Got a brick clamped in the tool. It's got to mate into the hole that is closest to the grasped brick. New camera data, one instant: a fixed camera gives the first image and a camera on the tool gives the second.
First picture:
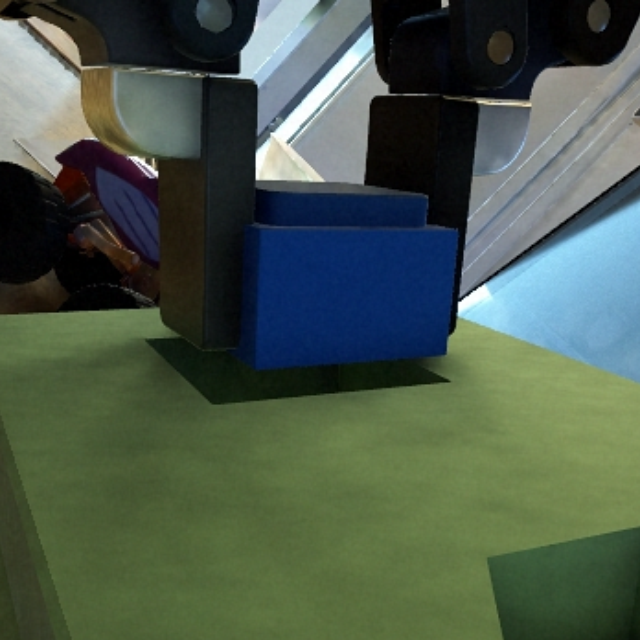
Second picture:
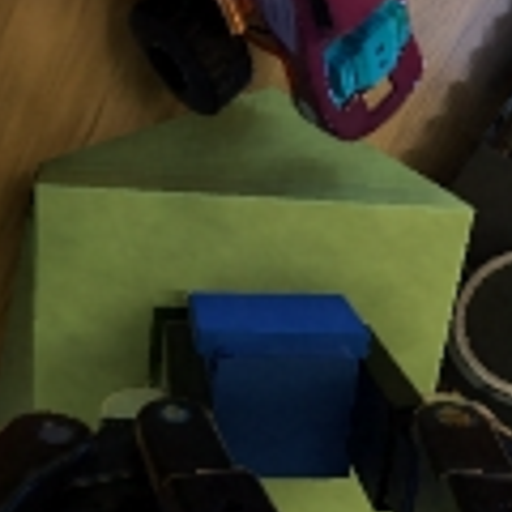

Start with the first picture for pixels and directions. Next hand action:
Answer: Twist the brick 2 deg clockwise, as seen from its rear end. Move the brick 2.8 mm left and 8.6 mm towards the camera. Then push it straight in.

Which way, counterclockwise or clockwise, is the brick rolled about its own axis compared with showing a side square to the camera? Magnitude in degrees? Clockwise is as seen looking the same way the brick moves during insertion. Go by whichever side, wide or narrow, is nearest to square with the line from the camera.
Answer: counterclockwise, 27 deg
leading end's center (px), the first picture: (307, 337)
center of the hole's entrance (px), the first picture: (288, 359)
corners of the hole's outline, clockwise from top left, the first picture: (143, 339), (341, 327), (452, 382), (212, 405)
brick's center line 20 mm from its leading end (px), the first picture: (314, 211)
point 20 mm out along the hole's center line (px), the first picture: (293, 226)
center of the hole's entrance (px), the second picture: (228, 385)
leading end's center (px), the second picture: (260, 362)
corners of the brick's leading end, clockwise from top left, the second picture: (189, 291), (343, 293), (326, 428), (182, 427)
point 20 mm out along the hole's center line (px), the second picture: (239, 433)
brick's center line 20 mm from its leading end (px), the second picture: (277, 409)
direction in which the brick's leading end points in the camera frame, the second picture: [-0.01, -0.37, 0.93]
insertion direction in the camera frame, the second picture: [0.00, -0.37, 0.93]
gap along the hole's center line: 1.5 mm
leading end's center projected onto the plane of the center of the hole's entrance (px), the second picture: (259, 359)
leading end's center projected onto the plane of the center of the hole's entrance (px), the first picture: (307, 346)
